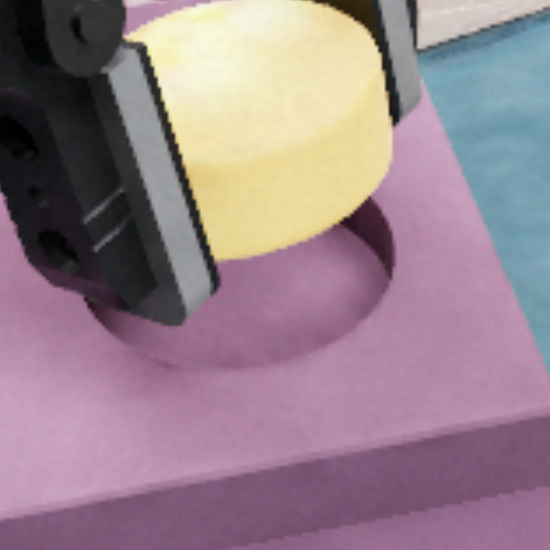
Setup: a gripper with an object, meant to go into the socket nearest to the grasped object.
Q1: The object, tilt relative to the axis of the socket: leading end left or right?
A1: Right

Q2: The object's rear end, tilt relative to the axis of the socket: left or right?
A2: Left

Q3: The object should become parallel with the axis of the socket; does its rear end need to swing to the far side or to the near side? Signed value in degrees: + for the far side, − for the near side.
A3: -7.4
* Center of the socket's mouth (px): [236, 254]
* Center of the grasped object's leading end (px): [247, 179]
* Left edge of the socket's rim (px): [76, 265]
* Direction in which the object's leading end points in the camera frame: [0.17, 0.72, 0.67]
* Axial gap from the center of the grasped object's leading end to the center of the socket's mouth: 16 mm
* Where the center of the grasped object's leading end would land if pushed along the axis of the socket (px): [252, 265]
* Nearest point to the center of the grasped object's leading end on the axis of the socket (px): [230, 168]
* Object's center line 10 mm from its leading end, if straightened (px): [243, 120]
